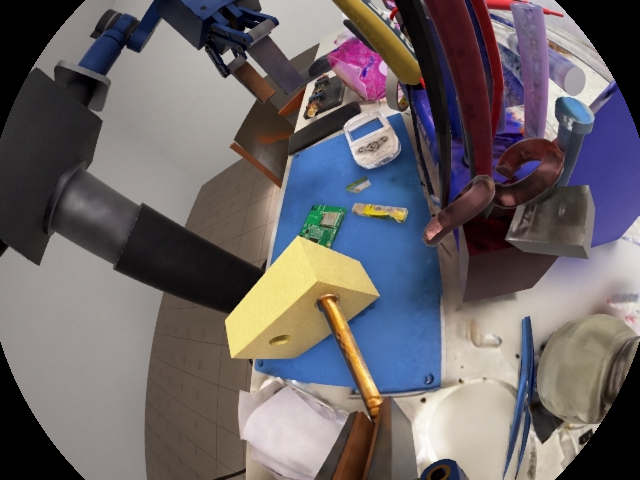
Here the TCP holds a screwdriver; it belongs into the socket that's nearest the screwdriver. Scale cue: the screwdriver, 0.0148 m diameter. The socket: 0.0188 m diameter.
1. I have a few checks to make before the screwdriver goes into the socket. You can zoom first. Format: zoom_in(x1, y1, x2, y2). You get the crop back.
zoom_in(250, 240, 390, 380)
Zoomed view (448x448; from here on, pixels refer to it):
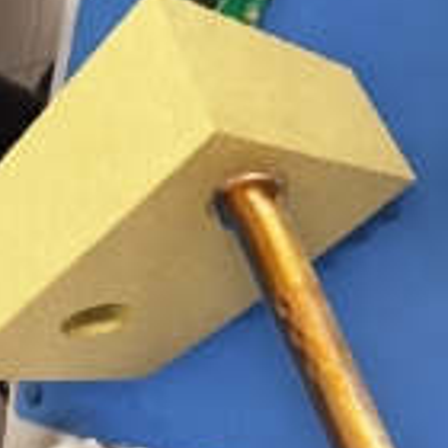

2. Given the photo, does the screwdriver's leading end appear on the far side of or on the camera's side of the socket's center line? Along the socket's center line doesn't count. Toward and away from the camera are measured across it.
camera's side

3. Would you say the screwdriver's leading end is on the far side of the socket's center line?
no

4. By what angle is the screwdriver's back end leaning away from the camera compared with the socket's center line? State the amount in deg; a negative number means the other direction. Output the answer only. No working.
-1.9
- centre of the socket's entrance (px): (248, 197)
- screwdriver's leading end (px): (244, 185)
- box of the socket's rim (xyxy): [205, 170, 290, 222]
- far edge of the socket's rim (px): (256, 215)
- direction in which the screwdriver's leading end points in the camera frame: [-0.33, -0.65, 0.68]
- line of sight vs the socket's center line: 63.4°
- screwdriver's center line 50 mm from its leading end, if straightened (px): (349, 414)
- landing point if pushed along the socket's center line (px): (243, 182)
